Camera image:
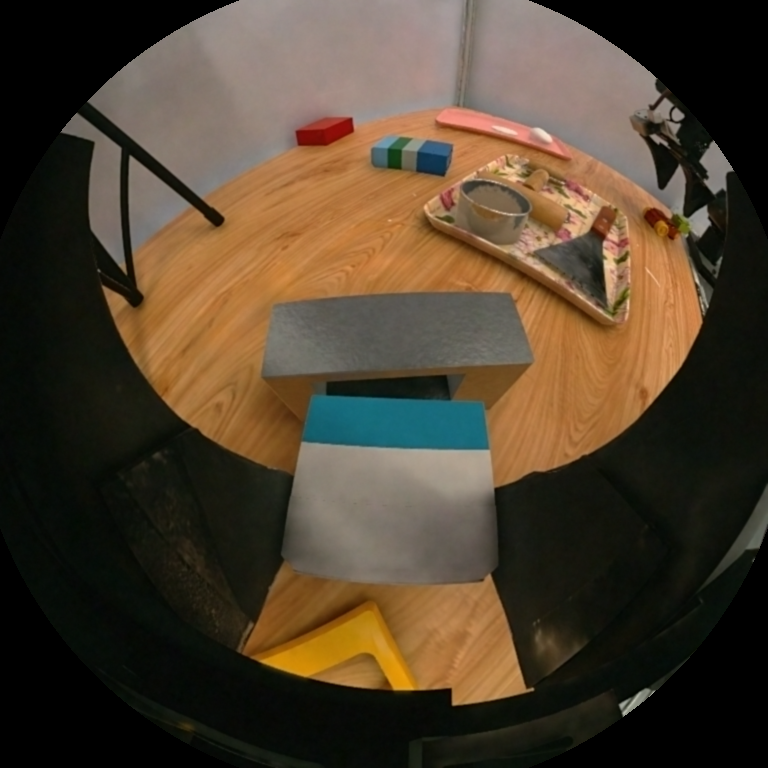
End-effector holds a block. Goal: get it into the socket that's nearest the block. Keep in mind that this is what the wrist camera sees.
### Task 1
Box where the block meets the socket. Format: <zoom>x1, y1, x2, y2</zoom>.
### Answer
<zoom>230, 280, 580, 630</zoom>
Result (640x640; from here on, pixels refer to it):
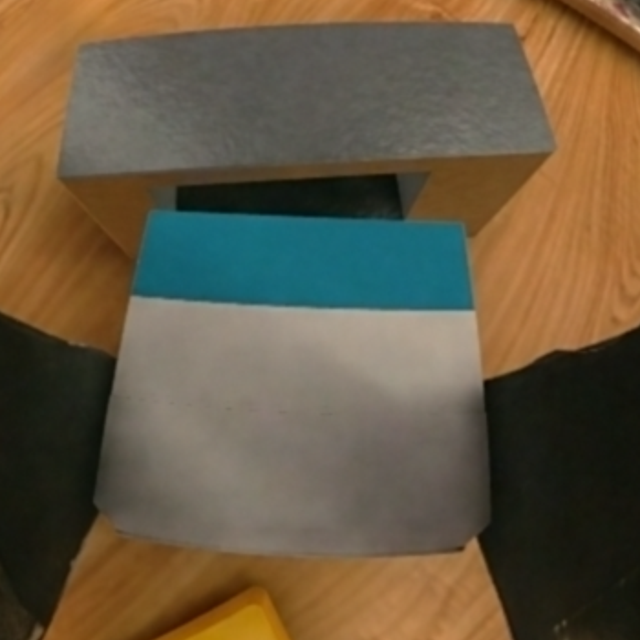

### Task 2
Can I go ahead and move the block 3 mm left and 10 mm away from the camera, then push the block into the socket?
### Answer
Not yet. Swing the block's back end 6.0° right and 12.4° away from the camera, pivoting on its leading end. Then make that move, and guide it straight in.
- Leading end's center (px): (304, 256)
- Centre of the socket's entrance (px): (290, 207)
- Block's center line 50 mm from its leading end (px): (293, 488)
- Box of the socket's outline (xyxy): [145, 170, 432, 236]
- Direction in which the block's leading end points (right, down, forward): [0.06, -0.81, 0.59]
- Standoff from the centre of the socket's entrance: 16 mm
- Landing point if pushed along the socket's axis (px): (299, 190)
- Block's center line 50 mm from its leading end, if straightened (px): (321, 485)
